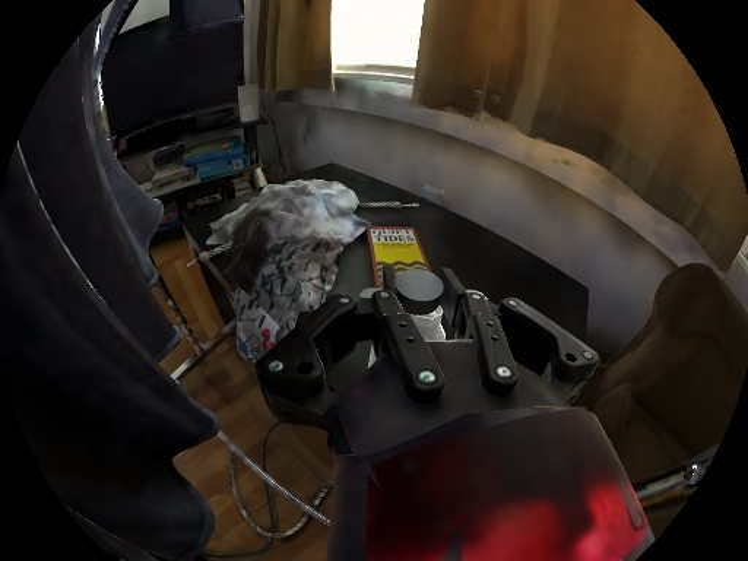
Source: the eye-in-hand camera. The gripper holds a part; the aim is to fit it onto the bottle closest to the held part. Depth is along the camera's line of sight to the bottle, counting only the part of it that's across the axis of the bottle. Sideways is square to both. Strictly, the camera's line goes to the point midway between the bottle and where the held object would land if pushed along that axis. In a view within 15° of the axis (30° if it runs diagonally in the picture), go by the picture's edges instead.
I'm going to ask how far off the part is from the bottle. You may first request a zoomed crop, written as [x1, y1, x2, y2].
[340, 240, 490, 390]
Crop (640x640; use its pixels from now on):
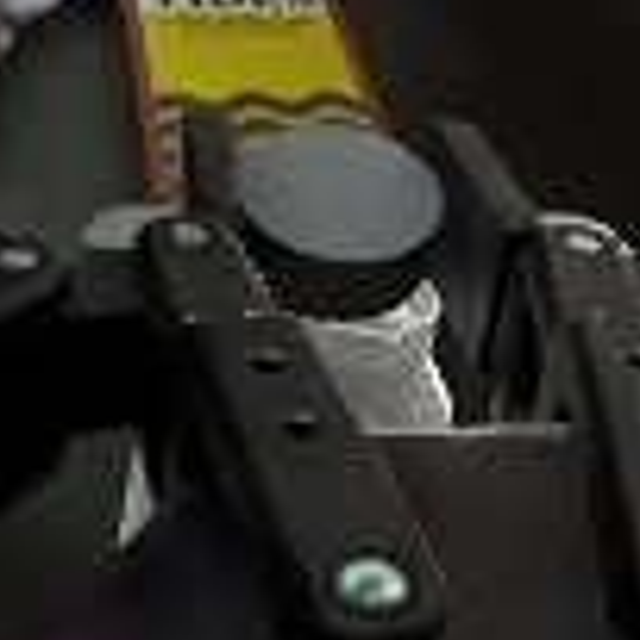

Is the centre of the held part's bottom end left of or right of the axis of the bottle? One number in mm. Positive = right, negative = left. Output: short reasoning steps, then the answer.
Bottom at [328, 249], bottle at [367, 277]
Gap along the axis ≈ 4.2 mm
Pushed straight on, it lands at [322, 267]
Its miss has a component of 45.8 px left
Scale that way ≈ 6.61 px/mm
Offset = 45.8 / 6.61 = 6.9 mm
So: -6.9

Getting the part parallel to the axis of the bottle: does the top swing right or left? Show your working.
Bottom at [328, 249]
10 mm back along its center line: [337, 198]
If it were straight, that would be at [342, 202]
The difference has a component of 5.9 px left
At about 7.03 px/mm, that's 5.9 / 7.03 = 0.8 mm
Its top leans asin(0.8 / 10) = 5° that way, so its bottom points right
So: Right
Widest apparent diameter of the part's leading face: 198 px
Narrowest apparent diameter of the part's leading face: 134 px
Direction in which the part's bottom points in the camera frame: [-0.03, 0.77, 0.64]
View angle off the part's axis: 47°
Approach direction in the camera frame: [-0.09, 0.71, 0.69]
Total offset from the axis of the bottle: 7.0 mm
